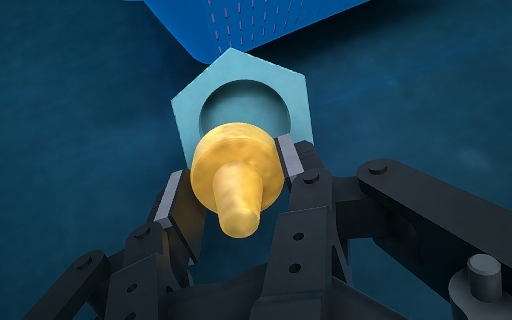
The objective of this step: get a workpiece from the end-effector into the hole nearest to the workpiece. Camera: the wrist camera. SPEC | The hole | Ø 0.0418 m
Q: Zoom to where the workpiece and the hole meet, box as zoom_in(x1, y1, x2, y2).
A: zoom_in(120, 50, 360, 290)
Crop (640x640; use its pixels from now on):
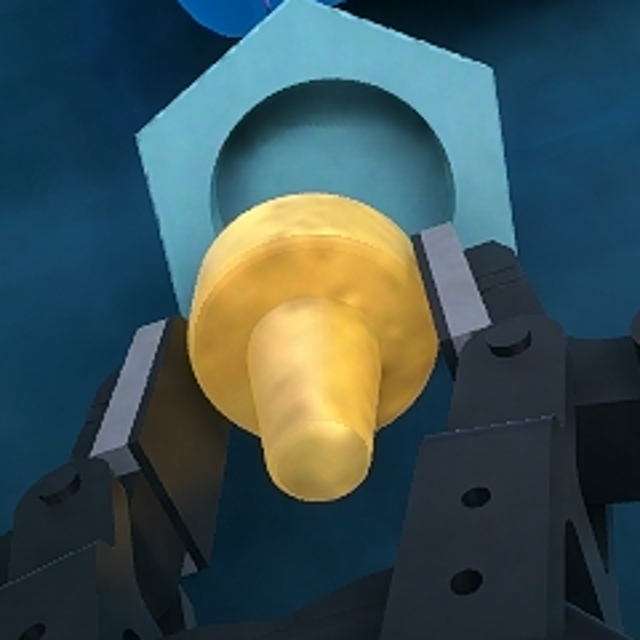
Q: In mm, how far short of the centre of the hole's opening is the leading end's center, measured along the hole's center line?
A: Can't tell exactly from nearly end-on: roughly 0 to 11 mm. A side view would settle it.
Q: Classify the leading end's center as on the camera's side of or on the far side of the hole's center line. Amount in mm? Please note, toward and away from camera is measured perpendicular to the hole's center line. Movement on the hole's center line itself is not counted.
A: far side, 14.6 mm
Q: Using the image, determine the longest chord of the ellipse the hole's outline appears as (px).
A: 246 px
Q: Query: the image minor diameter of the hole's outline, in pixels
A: 240 px
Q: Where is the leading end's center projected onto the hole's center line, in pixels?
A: [334, 211]
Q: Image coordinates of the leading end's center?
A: [312, 296]
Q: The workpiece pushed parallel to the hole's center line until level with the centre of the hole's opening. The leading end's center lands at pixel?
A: [312, 286]
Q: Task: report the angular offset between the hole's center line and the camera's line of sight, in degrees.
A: 13°
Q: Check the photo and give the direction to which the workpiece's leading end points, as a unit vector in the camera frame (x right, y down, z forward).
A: [-0.07, -0.48, 0.88]
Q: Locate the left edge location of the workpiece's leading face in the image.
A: [198, 302]
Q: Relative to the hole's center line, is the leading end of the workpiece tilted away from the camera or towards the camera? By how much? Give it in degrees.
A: towards, 10°
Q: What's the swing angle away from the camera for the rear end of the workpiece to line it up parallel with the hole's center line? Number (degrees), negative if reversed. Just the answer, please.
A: -10
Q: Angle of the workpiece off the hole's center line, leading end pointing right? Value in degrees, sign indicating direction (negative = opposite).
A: 0
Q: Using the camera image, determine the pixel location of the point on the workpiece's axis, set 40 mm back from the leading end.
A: [318, 442]
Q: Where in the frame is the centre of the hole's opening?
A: [333, 204]
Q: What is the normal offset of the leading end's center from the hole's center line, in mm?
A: 15.2 mm
